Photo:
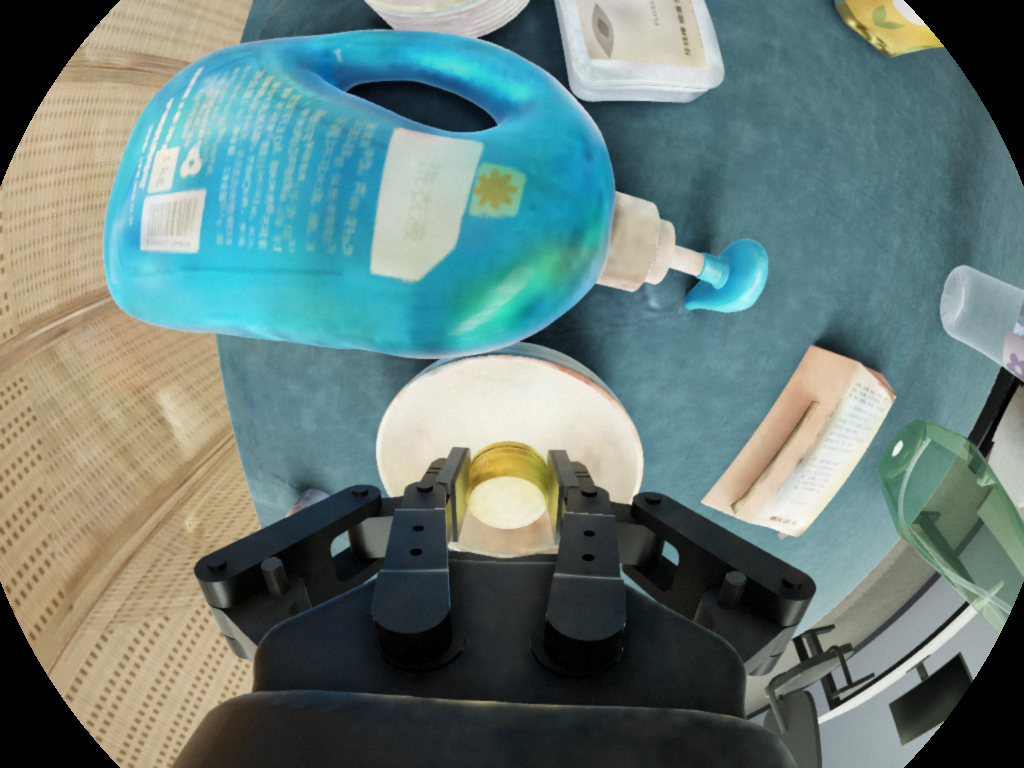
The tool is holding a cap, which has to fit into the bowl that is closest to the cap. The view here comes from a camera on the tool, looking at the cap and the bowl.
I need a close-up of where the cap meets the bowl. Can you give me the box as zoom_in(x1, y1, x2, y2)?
zoom_in(190, 150, 700, 660)
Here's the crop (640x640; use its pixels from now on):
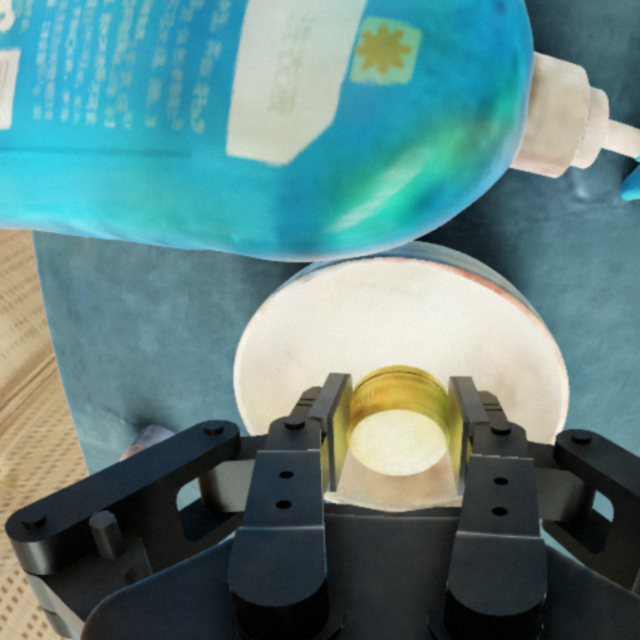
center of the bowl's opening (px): (396, 417)
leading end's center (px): (399, 403)
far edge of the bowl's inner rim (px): (383, 513)
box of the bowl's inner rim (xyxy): [240, 264, 562, 515]
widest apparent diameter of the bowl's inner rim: 324 px
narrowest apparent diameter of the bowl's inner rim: 247 px
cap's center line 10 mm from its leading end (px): (399, 424)
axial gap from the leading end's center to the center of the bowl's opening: 1 mm
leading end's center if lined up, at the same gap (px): (396, 420)
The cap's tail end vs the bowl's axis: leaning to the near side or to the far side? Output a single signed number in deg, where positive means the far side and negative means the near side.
0
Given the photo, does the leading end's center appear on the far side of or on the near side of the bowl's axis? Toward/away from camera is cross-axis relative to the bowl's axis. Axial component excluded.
near side
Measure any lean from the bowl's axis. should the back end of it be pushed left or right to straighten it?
left
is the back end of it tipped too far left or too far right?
right
